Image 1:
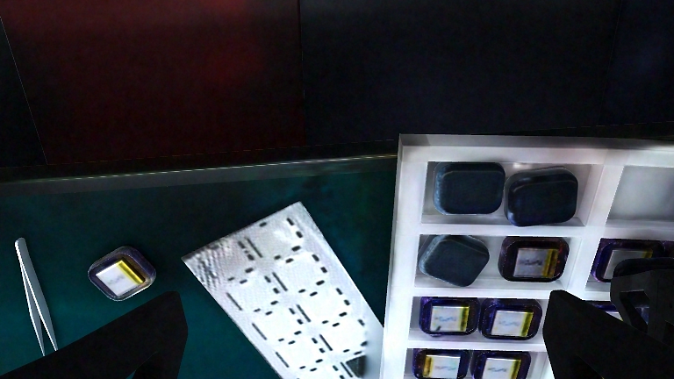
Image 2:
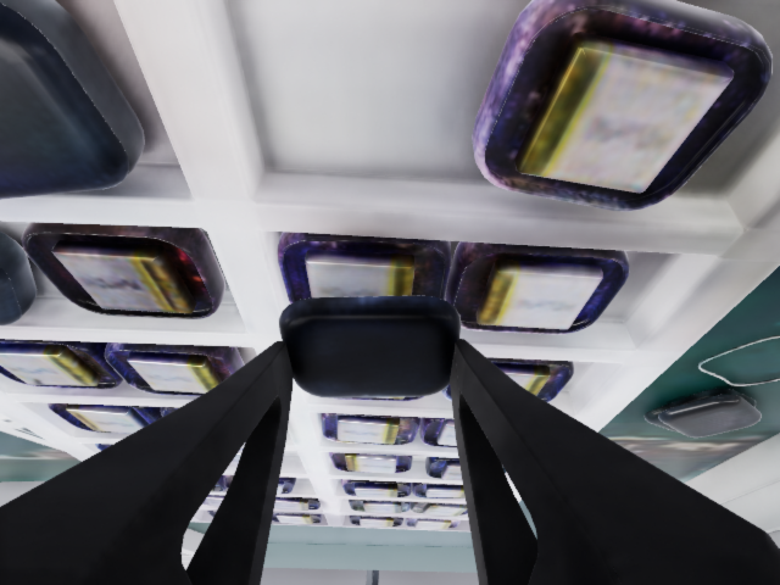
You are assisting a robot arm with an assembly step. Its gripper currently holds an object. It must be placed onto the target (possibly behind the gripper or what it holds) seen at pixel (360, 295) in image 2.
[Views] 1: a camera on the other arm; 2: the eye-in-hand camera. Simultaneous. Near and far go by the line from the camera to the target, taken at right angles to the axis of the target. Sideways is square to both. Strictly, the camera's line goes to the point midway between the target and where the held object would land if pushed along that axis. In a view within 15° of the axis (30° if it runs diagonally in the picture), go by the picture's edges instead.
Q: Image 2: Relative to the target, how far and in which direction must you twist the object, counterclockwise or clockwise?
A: Twist it 4° clockwise.

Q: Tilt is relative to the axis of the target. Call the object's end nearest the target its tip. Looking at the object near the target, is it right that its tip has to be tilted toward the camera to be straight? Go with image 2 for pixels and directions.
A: Yes

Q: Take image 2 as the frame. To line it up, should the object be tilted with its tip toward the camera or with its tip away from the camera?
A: Tilt it 11° with its tip toward the camera.

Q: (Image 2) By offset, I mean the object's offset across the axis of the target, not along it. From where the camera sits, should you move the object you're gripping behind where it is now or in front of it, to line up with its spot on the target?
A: In front

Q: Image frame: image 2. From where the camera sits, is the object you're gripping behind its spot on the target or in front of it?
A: Behind

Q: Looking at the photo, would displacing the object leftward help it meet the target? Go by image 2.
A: Yes

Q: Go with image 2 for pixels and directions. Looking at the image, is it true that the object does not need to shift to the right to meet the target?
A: Yes
